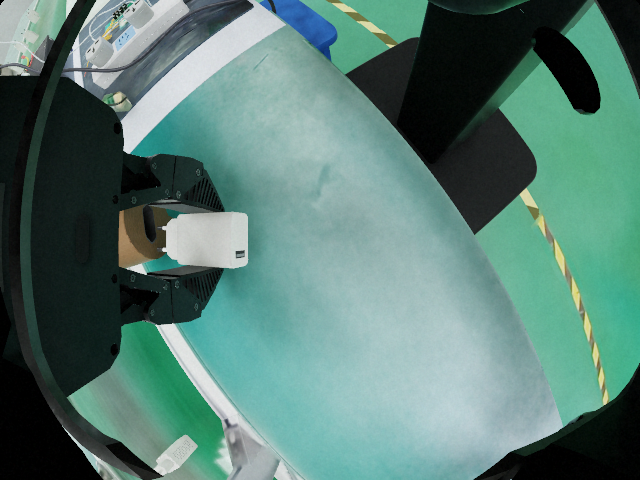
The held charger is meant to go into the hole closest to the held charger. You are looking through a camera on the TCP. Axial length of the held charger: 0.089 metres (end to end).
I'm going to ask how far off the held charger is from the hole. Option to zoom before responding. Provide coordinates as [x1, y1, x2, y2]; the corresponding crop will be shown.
[90, 160, 250, 320]
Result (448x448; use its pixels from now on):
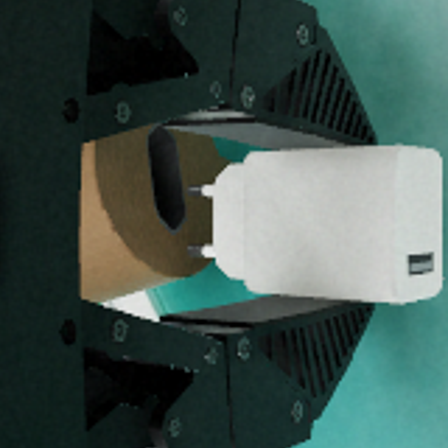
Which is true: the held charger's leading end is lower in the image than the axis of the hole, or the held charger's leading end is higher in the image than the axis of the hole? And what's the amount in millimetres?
Lower, 15.5 mm
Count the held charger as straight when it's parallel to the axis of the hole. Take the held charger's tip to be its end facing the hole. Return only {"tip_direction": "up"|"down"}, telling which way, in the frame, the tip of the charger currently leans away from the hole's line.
{"tip_direction": "up"}
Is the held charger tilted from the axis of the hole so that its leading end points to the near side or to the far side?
Far side
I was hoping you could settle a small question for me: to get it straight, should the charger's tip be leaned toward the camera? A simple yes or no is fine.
Yes
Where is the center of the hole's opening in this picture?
(166, 176)
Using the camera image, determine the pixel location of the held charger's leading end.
(188, 220)
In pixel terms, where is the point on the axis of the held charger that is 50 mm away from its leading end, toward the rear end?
(303, 222)
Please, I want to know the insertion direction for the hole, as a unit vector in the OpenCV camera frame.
[-0.96, 0.24, 0.13]
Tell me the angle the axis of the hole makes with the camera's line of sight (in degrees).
49 degrees
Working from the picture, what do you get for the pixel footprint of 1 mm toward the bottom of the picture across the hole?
3.1
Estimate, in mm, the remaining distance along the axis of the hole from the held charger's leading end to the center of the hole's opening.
5.1 mm
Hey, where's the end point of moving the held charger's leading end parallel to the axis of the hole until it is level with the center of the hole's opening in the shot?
(177, 224)
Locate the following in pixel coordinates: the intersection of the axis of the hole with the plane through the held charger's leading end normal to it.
(177, 172)
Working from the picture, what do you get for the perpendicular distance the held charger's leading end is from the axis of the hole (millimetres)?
15.6 mm
